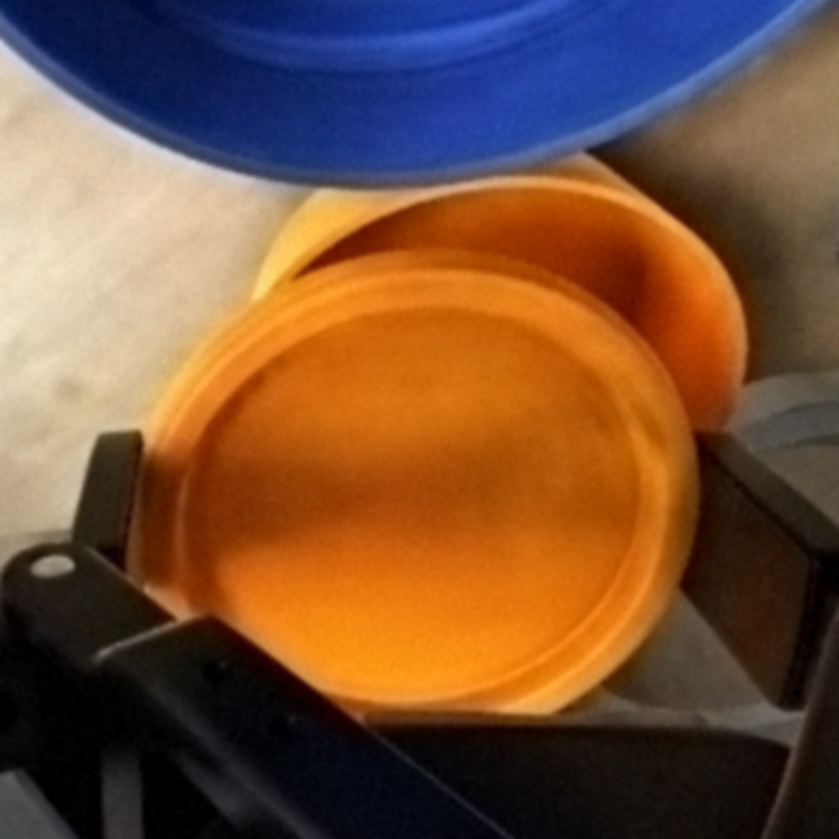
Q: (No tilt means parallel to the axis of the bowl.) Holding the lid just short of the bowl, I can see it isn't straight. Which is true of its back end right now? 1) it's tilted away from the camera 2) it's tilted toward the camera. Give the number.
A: 2
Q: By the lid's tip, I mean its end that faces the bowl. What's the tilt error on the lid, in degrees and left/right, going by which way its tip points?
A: 6° left
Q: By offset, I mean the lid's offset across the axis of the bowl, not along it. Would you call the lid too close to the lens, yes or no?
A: No
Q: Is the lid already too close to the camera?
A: No
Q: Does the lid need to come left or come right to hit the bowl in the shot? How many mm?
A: Right, 13.3 mm
